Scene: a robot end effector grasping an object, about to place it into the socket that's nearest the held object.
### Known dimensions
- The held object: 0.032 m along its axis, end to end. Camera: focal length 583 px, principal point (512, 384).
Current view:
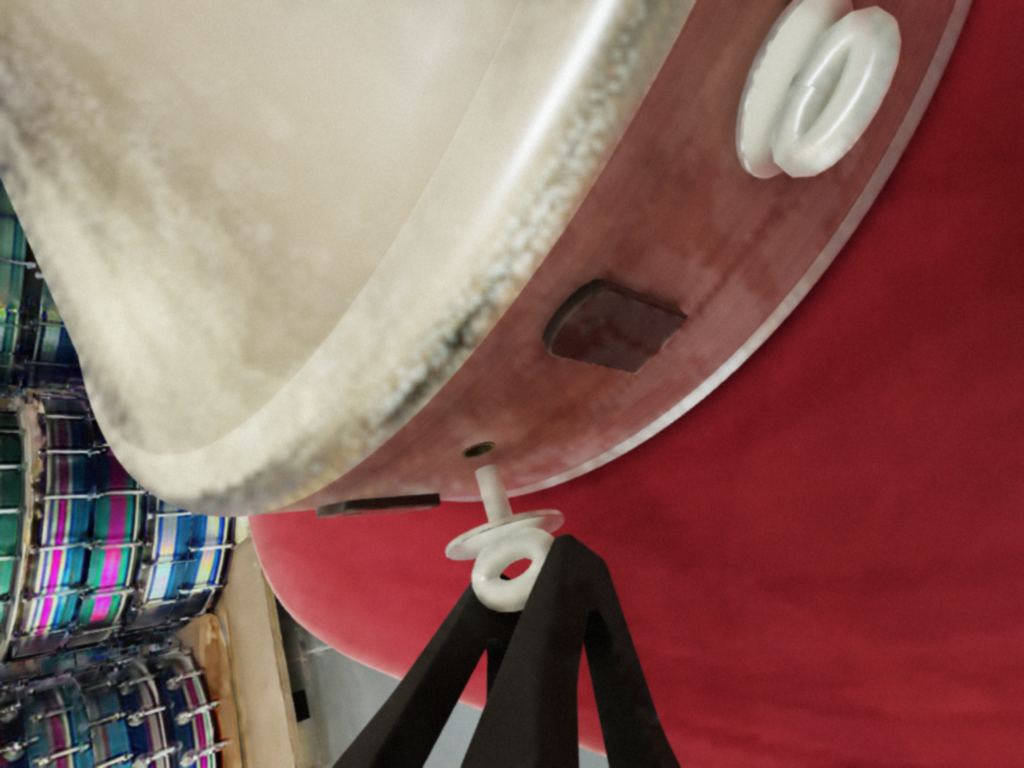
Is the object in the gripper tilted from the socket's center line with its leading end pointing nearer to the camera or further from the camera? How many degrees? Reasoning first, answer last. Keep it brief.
If it were straight, the object would be seen about 75° from end-on
It's seen about 71° from end-on
Its rear end leans 75 - 71 = 4° nearer to the camera, so its leading end points further from the camera
Final answer: 4 deg further

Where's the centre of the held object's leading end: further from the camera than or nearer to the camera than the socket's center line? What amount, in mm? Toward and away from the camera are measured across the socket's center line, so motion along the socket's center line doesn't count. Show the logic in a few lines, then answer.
Leading end at (486, 469), socket at (478, 451)
Gap along the axis ≈ 2.8 mm
Pushed straight in, it lands at (483, 458)
Its miss has a component of 8.5 px further from the camera
Scale that way ≈ 1.27 px/mm
Offset = 8.5 / 1.27 = 6.7 mm
Final answer: 6.7 mm further

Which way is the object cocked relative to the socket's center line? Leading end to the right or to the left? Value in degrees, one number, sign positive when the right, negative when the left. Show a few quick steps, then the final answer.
Leading end at (486, 469)
30 mm back along its center line: (524, 600)
If it were straight, that would be at (528, 599)
The difference has a component of 4.3 px to the left
At about 4.75 px/mm, that's 4.3 / 4.75 = 0.9 mm
Its rear end leans asin(0.9 / 30) = 2° that way, so its leading end points to the right
Final answer: +2
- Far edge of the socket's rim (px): (479, 455)
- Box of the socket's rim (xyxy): [465, 445, 491, 456]
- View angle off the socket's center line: 73 deg
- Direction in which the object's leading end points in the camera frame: [-0.28, -0.85, 0.44]
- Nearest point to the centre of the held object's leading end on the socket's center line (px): (482, 462)
